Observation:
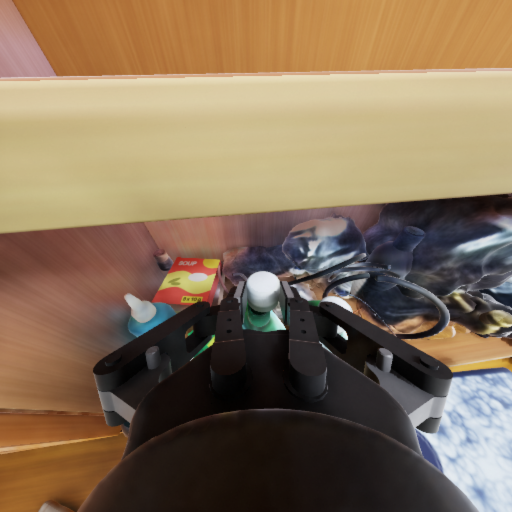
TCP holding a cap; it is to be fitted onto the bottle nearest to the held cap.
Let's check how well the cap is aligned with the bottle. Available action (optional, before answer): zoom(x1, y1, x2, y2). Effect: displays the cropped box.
zoom(220, 220, 320, 320)
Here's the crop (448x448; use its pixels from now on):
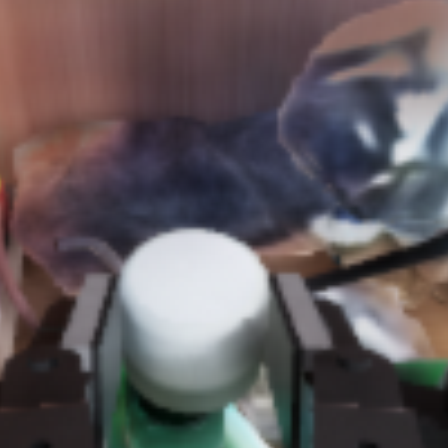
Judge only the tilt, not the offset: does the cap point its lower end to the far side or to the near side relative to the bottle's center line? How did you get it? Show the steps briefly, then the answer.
If it were straight, the cap would be seen about 30° from end-on
It's seen about 38° from end-on
Its rear end leans 38 - 30 = 8° to the far side, so its lower end points to the near side
Answer: Near side
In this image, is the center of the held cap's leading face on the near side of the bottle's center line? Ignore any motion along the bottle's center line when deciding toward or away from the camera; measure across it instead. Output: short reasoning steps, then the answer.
Lower end at (192, 351), bottle at (175, 385)
Gap along the axis ≈ 2.2 mm
Pushed straight on, it lands at (192, 356)
Its miss has a component of 29.4 px to the far side
Scale that way ≈ 4.16 px/mm
Offset = 29.4 / 4.16 = 7.1 mm
Answer: No
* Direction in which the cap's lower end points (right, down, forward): [0.02, 0.79, 0.61]
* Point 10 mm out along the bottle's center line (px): (175, 362)
